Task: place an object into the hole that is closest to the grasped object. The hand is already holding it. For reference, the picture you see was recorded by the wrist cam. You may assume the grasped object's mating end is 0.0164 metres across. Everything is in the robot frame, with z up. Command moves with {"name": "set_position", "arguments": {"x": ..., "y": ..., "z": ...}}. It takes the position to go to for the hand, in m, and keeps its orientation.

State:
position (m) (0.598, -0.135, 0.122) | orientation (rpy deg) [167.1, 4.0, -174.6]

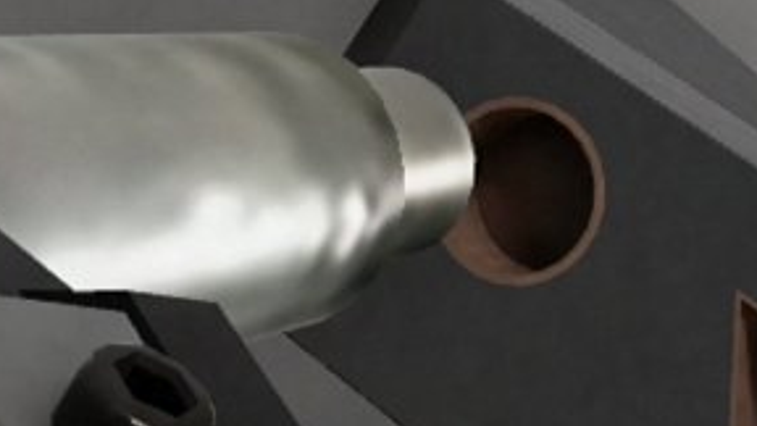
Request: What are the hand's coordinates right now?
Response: (0.598, -0.135, 0.122)

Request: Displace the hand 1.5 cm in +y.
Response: {"name": "set_position", "arguments": {"x": 0.598, "y": -0.120, "z": 0.122}}

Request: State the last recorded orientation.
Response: [167.1, 4.0, -174.6]
